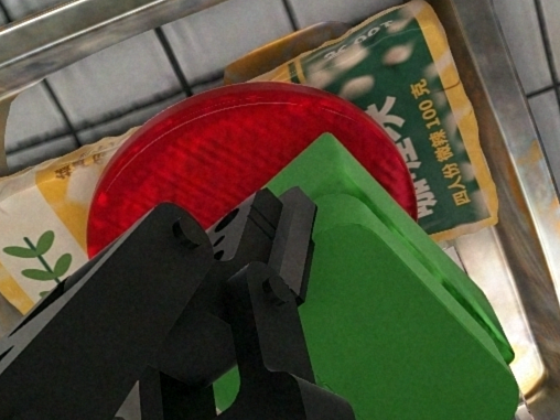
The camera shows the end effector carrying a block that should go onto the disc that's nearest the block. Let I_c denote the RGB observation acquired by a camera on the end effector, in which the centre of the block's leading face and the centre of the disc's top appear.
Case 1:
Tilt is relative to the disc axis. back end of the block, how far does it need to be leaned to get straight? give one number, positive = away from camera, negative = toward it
+15°
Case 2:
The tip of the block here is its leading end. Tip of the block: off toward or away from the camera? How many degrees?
Away, 15°
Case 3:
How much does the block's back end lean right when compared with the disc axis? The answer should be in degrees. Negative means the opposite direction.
-1
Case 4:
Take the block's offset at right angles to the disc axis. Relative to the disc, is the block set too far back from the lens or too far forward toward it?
Too far forward toward the lens, 6.1 mm.
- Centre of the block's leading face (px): [319, 293]
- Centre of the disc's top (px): [257, 242]
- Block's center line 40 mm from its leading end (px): [335, 371]
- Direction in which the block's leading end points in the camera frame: [-0.17, -0.21, 0.96]
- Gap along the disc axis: 35.3 mm
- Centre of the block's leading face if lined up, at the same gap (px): [267, 322]
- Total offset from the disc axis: 15.8 mm
